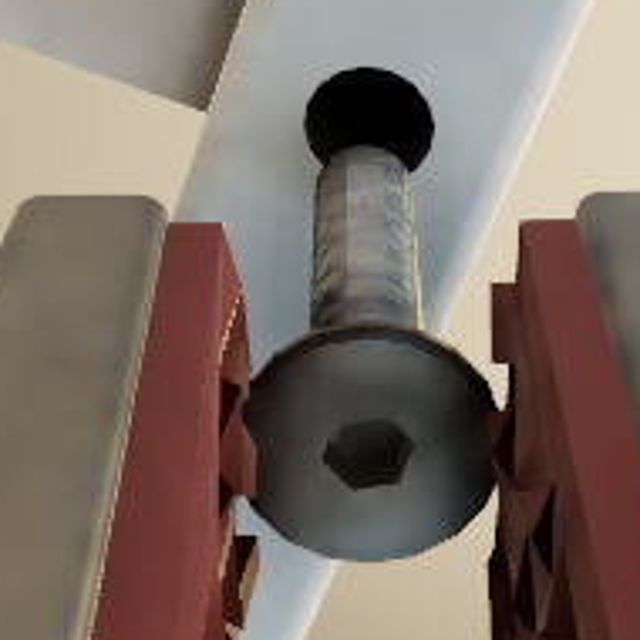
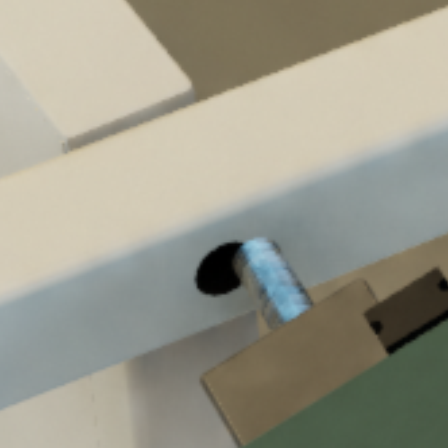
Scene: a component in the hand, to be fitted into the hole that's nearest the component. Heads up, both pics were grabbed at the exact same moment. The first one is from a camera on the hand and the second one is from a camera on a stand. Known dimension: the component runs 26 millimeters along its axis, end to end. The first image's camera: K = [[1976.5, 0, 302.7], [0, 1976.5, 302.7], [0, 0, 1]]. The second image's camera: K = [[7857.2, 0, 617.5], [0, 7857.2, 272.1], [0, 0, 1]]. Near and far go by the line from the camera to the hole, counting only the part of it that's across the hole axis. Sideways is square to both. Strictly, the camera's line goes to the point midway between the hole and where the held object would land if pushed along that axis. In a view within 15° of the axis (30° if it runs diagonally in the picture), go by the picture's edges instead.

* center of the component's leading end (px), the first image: [363, 186]
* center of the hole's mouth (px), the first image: [368, 126]
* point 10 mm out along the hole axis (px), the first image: [342, 226]
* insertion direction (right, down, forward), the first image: [0.15, -0.52, 0.84]
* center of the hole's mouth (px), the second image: [225, 268]
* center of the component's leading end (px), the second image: [254, 255]
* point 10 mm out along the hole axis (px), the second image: [274, 331]
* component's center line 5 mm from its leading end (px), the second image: [272, 284]
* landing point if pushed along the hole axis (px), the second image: [251, 251]
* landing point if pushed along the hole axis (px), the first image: [365, 180]
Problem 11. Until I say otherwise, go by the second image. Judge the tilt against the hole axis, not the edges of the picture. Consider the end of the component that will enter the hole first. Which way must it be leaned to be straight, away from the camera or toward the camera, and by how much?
Toward the camera, 7.7°
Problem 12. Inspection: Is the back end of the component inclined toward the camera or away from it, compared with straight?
The back end is inclined 7.7° toward the camera.
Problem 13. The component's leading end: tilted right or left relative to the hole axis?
right
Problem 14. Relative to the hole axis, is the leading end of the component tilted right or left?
right
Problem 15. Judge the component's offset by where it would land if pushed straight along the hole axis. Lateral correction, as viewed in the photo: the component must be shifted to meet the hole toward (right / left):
Left
